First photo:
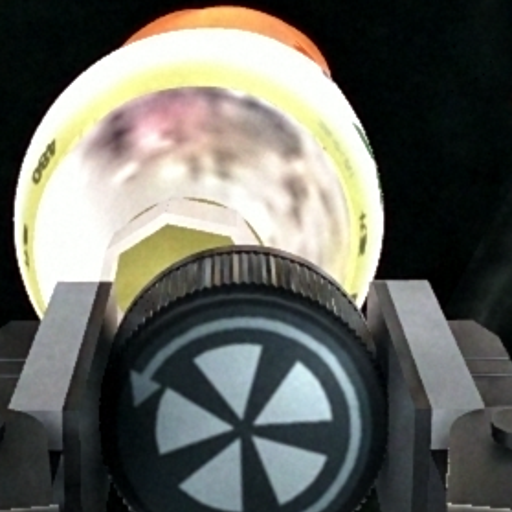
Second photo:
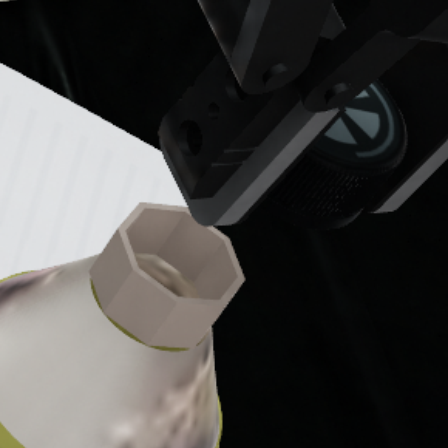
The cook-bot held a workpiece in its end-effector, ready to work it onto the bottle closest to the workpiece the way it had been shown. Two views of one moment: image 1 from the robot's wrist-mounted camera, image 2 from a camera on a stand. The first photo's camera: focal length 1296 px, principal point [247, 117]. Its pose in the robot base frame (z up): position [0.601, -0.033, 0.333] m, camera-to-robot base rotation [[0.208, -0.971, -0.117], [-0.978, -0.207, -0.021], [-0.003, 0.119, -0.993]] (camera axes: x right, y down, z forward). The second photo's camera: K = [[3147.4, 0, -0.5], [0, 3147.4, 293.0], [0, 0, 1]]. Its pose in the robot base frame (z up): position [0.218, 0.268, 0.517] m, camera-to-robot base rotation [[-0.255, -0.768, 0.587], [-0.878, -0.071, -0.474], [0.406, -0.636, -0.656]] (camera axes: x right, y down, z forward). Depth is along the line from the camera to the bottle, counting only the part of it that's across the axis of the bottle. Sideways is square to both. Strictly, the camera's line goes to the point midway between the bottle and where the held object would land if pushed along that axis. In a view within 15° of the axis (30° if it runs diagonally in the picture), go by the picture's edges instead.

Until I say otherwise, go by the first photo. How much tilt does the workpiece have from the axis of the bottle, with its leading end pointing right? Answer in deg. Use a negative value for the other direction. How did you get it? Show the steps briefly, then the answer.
Leading end at [243, 374]
10 mm back along its center line: [243, 406]
If it were straight, that would be at [242, 403]
The difference has a component of 1.6 px right
At about 9.05 px/mm, that's 1.6 / 9.05 = 0.2 mm
Its back end leans asin(0.2 / 10) = 1° that way, so its leading end points left
So: -1

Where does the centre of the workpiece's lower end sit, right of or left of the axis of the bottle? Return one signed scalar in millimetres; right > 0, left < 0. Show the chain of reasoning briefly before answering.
Leading end at [243, 374], bottle at [183, 303]
Gap along the axis ≈ 26.3 mm
Pushed straight on, it lands at [244, 314]
Its miss has a component of 61.8 px right
Scale that way ≈ 7.23 px/mm
Offset = 61.8 / 7.23 = 8.5 mm
So: 8.5

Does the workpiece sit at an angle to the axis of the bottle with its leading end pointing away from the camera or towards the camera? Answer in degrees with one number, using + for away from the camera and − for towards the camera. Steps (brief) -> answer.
If it were straight, the workpiece would be seen about 18° from end-on
It's seen about 20° from end-on
Its back end leans 20 - 18 = 2° away from the camera, so its leading end points towards the camera
So: -2

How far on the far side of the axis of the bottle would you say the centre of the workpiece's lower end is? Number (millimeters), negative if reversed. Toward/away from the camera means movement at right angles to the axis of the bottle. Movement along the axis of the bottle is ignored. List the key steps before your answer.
The first photo: leading end at [243, 374], bottle at [183, 303]
The second photo: leading end at [287, 160], bottle at [182, 253]
Let g be the gap along the axis, d the offset away from the first photo's camera, and s the offset to the right in the first photo
s ≈ 8.5 mm
In the first photo it looks 6.7 mm out along the axis: 0.26 g + 0.96 d - 0.09 s = 6.7
In the second photo it looks 24.3 mm out along the axis: 0.78 g - 0.42 d + 0.46 s = 24.3
Solving: g = 26.5 mm, d = 0.6 mm
So: 0.6
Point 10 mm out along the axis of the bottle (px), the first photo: [179, 324]
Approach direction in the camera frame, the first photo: [0.00, -0.12, 0.99]
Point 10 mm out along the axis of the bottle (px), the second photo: [206, 217]
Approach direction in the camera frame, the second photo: [-0.41, 0.64, 0.66]
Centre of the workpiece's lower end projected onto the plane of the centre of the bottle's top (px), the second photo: [221, 255]

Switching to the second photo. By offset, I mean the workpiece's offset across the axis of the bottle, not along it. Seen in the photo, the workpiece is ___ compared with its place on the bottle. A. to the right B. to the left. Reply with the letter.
A
